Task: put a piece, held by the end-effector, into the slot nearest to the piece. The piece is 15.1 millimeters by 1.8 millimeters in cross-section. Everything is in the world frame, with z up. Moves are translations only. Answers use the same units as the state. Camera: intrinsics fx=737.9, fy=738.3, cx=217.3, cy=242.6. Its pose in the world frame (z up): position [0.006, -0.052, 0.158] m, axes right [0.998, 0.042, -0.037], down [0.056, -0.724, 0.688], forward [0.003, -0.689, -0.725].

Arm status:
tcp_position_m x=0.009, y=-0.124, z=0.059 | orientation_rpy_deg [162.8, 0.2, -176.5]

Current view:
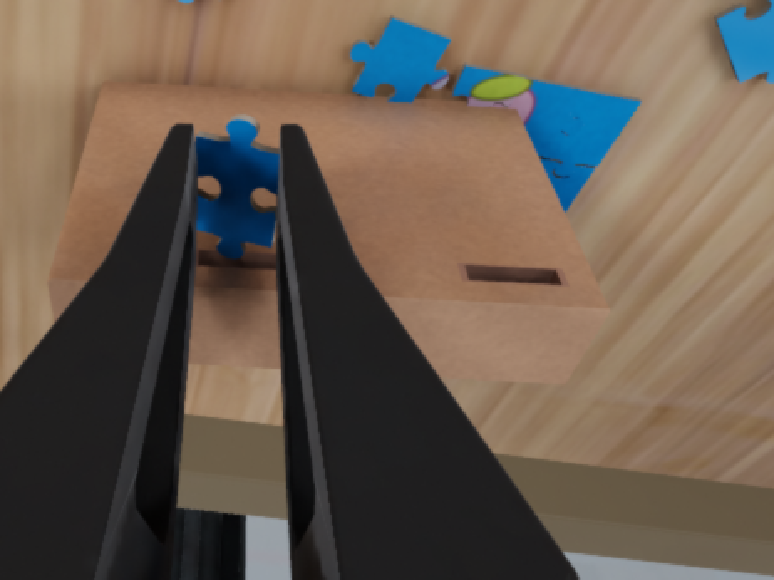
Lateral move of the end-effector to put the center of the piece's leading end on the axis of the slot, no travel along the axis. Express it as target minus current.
x=0.003, y=0.000, z=0.000
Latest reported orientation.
[162.8, 0.2, -176.5]
